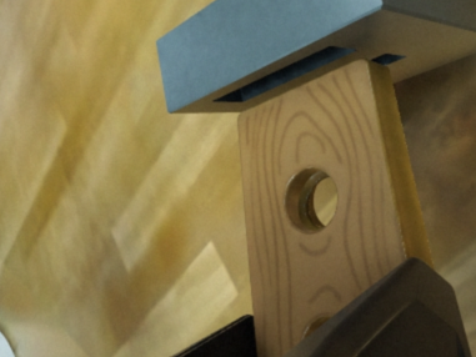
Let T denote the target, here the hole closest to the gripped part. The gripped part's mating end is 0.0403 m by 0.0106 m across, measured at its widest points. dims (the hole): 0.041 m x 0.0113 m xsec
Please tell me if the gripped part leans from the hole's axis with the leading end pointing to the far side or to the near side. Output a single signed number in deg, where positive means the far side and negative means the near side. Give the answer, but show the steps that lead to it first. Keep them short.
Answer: If it were straight, the gripped part would be seen about 77° from end-on
It's seen about 67° from end-on
Its tail end leans 77 - 67 = 10° to the near side, so its leading end points to the far side
So: 10

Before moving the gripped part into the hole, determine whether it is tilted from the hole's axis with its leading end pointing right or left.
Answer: Right

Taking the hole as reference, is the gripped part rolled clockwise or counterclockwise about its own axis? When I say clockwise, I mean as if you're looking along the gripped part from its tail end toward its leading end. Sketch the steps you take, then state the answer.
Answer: Across its leading end, its midline runs from (249, 114) to (374, 55)
Matched to the hole, that would run from (253, 115) to (371, 54)
So it's rolled about 4° clockwise
So: Clockwise

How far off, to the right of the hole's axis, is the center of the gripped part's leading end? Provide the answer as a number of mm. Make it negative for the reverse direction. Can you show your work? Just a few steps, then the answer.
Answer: Leading end at (306, 88), hole at (279, 77)
Gap along the axis ≈ 4.0 mm
Pushed straight in, it lands at (302, 72)
Its miss has a component of 23.8 px right
Scale that way ≈ 4.12 px/mm
Offset = 23.8 / 4.12 = 5.8 mm
So: 5.8
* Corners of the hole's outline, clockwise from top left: (210, 101), (328, 45), (359, 49), (243, 102)
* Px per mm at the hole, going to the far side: 1.0
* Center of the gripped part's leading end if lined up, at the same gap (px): (283, 93)
